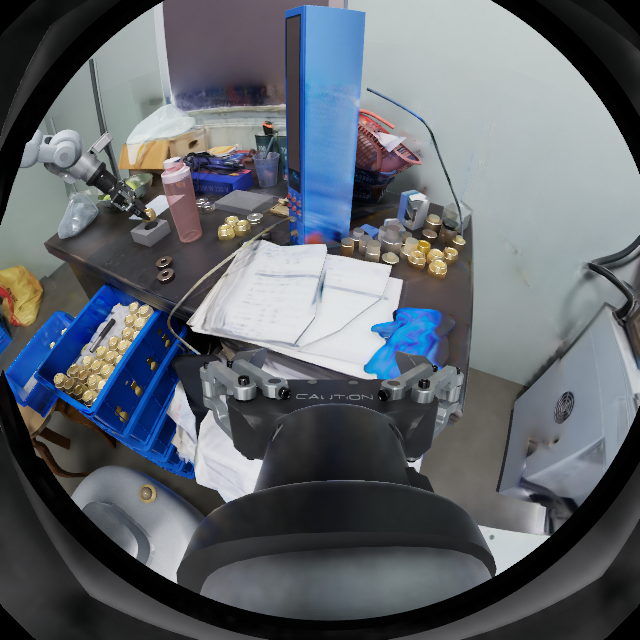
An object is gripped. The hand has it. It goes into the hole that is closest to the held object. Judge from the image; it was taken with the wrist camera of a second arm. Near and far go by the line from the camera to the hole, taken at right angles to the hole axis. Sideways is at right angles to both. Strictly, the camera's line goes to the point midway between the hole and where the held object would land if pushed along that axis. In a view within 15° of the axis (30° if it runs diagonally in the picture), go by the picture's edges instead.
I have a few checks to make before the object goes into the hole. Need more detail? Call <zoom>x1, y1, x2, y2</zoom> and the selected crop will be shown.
<zoom>90, 170, 190, 270</zoom>
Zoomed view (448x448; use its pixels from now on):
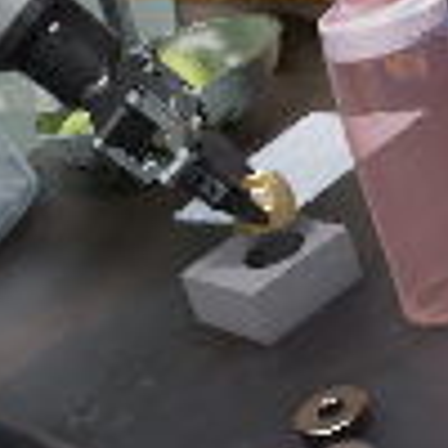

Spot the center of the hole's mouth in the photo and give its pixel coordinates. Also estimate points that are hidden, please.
(274, 250)

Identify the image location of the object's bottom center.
(266, 220)

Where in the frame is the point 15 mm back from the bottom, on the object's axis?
(261, 198)

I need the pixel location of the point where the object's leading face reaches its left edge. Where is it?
(235, 231)

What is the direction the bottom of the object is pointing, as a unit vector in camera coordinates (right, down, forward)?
[-0.07, 0.70, 0.71]

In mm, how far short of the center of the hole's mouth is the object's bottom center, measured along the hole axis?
Can't tell exactly from this far: probably 0 to 43 mm. A closer look would help.

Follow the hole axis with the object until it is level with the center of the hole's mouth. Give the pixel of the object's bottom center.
(275, 247)

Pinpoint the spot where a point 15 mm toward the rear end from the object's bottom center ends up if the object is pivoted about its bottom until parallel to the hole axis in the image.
(259, 199)

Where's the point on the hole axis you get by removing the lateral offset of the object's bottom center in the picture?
(265, 223)

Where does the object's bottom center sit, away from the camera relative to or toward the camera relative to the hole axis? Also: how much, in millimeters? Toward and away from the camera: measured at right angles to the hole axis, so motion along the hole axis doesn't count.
Can't tell exactly from this view: somewhere between 22.0 mm toward and 7.0 mm away. I'd look again from closer, or from another side.

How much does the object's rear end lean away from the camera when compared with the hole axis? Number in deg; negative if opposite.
0

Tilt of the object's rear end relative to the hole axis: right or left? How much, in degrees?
right, 4°
